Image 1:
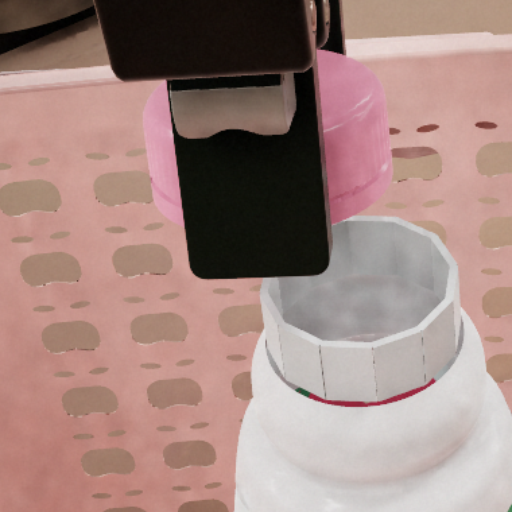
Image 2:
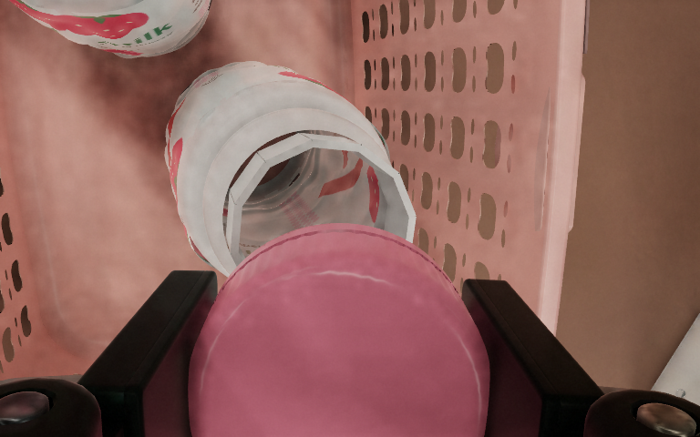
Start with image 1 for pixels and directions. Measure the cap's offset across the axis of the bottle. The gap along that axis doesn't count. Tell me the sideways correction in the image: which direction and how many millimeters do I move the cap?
Right, 12 mm
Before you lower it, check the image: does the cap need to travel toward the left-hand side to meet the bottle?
No
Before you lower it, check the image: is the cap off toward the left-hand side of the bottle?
Yes
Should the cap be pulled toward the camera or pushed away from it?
pulled
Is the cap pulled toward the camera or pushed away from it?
pushed
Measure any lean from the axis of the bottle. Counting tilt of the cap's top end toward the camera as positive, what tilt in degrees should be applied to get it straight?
12°
